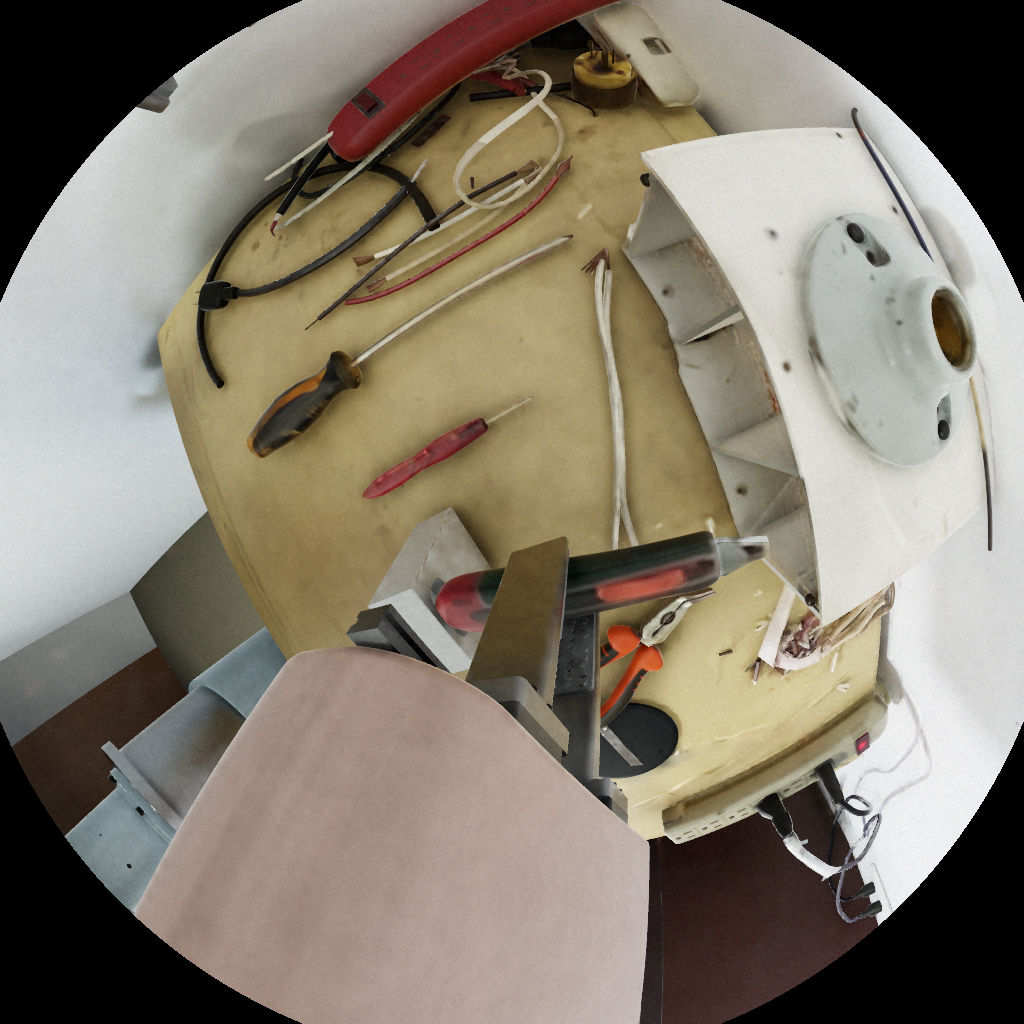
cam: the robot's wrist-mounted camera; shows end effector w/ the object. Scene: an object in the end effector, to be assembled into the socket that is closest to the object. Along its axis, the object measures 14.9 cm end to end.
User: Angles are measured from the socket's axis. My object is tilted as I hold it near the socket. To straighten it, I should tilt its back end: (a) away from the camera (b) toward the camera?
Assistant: a
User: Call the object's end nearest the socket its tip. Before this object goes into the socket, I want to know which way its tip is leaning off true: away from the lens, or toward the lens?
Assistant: Away from the lens
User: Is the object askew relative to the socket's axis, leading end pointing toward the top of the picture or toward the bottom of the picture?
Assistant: up
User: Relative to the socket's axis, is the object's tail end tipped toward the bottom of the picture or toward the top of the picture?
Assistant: down
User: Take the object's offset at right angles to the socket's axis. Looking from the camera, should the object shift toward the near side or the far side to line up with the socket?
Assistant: Far side
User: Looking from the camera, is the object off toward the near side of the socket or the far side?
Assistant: Near side
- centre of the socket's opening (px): (450, 607)
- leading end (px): (447, 607)
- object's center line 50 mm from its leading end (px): (534, 593)
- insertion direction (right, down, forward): [-0.88, 0.40, 0.27]
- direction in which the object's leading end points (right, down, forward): [-0.86, 0.25, 0.45]
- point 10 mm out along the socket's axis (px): (466, 601)
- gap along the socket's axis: 2.6 mm
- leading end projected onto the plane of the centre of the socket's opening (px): (443, 608)
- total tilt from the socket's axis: 13.9°
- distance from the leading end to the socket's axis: 7.9 mm
